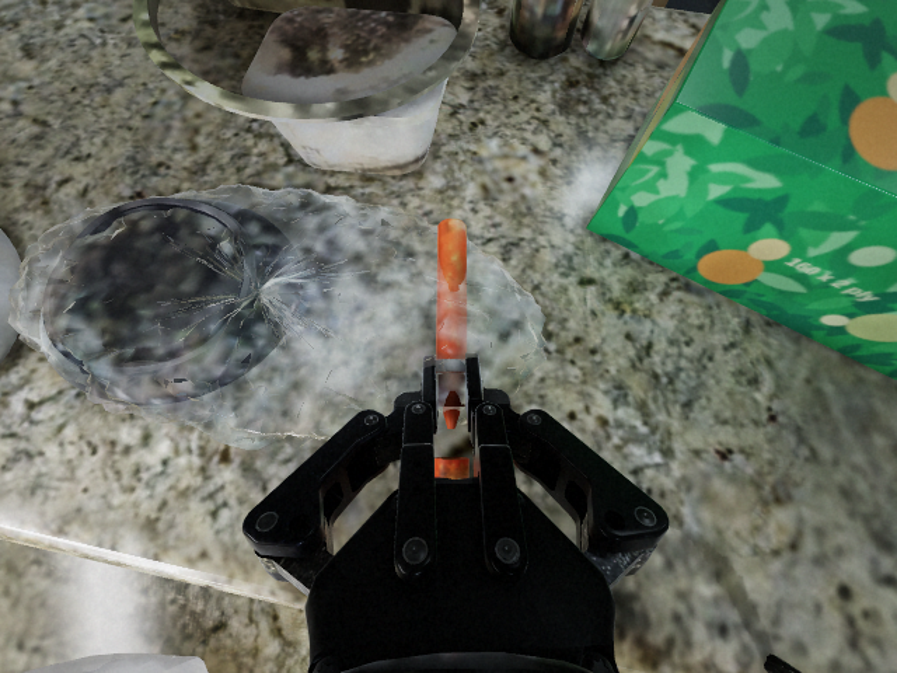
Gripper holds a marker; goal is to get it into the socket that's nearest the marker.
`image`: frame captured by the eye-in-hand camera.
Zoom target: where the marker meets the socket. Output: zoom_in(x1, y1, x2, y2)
zoom_in(360, 330, 510, 480)
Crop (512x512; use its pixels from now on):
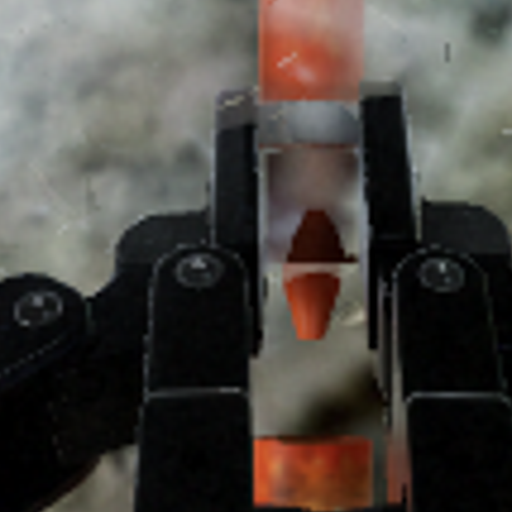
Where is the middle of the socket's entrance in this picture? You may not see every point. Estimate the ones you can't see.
[312, 439]
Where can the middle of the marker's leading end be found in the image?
[311, 338]
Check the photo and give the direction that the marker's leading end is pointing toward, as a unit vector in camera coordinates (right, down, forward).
[0.00, 0.98, -0.18]
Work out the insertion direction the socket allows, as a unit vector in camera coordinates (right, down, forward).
[-0.01, 0.96, -0.27]
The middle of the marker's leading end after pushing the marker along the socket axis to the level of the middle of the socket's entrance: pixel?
[310, 443]
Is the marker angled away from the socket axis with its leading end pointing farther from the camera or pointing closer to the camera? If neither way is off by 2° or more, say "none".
farther
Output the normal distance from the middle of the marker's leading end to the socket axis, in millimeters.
8.0 mm
